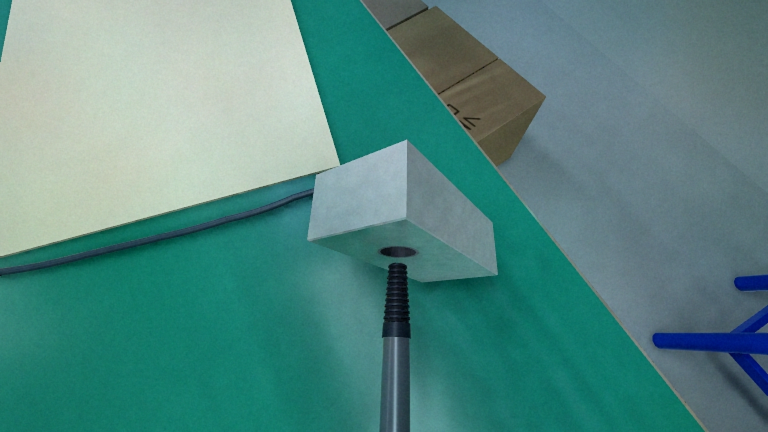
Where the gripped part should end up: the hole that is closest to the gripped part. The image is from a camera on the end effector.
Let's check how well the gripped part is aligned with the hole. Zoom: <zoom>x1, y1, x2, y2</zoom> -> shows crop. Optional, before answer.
<zoom>320, 220, 440, 340</zoom>
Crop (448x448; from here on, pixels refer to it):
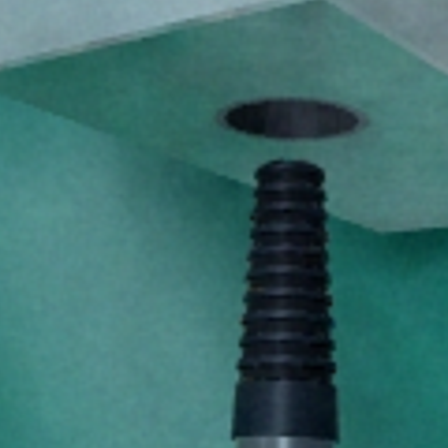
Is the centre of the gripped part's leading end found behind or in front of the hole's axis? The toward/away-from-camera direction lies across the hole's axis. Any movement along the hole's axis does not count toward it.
in front
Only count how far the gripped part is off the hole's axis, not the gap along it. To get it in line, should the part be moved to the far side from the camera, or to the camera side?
To the far side from the camera, 7 mm.
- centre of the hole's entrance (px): [291, 120]
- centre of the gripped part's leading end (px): [290, 165]
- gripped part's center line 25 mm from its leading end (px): [286, 383]
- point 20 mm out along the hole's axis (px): [288, 279]
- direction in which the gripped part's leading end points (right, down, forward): [0.04, -0.90, 0.43]
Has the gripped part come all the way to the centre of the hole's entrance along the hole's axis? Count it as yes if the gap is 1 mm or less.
no
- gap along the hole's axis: 8 mm
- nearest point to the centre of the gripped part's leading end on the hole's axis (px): [290, 179]
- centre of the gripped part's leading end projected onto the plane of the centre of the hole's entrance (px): [291, 104]
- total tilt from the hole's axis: 3°
